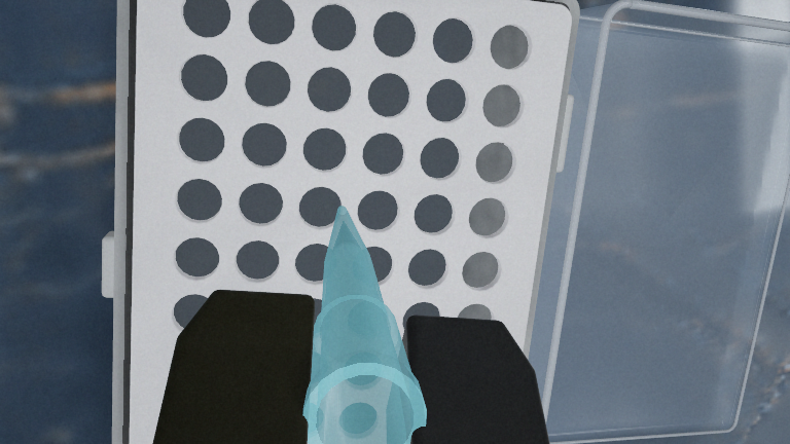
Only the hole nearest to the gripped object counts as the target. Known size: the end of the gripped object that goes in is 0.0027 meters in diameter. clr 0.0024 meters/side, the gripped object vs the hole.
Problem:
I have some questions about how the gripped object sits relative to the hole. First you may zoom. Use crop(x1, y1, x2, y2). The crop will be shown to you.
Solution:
crop(270, 140, 400, 270)
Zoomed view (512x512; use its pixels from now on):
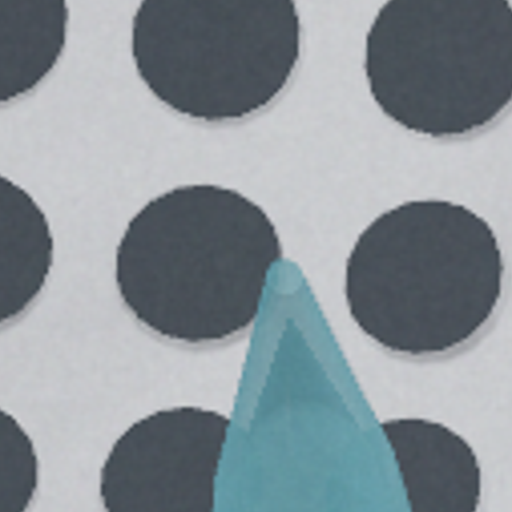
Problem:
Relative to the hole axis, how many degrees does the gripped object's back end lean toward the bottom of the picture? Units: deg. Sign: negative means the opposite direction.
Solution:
1
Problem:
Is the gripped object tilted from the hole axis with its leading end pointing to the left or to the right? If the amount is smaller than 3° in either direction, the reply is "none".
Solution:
right
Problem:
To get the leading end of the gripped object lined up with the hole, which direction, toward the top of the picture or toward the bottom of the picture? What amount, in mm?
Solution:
0.9 mm down
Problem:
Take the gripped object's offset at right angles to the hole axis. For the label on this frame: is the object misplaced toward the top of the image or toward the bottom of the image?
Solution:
Top
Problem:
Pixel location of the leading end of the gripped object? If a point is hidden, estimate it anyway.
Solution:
(284, 276)
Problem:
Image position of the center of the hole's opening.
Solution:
(201, 269)
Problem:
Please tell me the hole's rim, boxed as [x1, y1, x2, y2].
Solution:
[116, 185, 285, 350]
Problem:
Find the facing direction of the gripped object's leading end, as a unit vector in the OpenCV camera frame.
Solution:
[-0.10, -0.24, 0.97]
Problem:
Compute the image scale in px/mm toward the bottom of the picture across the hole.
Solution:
21.3
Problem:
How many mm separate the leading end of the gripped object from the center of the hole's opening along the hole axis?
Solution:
Hard to tell when looking along the axis: roughly 0 to 13 mm. A side view would help.
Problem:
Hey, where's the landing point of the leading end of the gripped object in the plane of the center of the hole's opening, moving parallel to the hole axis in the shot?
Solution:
(270, 247)
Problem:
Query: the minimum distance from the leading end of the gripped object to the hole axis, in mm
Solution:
3.3
